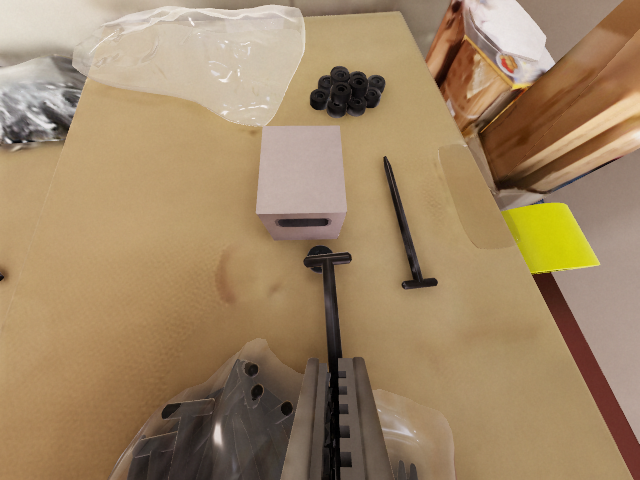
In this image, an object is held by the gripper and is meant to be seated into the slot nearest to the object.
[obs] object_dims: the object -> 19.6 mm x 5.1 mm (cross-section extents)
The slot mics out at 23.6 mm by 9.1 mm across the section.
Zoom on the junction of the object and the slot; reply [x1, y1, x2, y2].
[130, 90, 480, 440]
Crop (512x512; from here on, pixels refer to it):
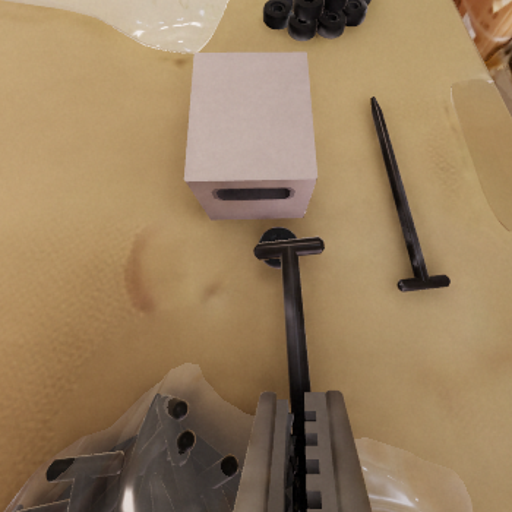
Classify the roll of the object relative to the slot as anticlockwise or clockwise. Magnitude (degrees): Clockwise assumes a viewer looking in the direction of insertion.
Anticlockwise, 10 degrees
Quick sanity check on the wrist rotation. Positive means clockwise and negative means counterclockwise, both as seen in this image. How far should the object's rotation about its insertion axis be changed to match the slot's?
10°
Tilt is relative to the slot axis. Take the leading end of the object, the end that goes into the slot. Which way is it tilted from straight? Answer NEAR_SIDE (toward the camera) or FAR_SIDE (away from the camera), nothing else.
FAR_SIDE
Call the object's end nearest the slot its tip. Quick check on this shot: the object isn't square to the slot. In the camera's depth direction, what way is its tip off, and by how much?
Away from the camera, 5°
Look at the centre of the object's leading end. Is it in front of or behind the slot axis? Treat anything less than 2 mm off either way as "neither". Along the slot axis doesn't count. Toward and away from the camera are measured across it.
In front
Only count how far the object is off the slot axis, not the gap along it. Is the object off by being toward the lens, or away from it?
Toward the lens, 6.9 mm.
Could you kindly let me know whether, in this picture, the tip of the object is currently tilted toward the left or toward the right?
The tip is tilted toward the left.
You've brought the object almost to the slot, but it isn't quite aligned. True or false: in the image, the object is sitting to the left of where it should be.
False
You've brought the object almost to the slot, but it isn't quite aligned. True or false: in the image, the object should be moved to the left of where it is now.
True
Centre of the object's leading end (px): (288, 240)
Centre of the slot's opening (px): (253, 194)
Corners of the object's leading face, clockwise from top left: (252, 242), (322, 234), (323, 239), (256, 246)
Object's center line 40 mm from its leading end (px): (301, 408)
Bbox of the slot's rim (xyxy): [214, 187, 291, 200]
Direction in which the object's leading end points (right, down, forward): [-0.06, -0.92, 0.40]
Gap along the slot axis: 0.0174 m
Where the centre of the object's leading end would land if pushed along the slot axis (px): (285, 184)
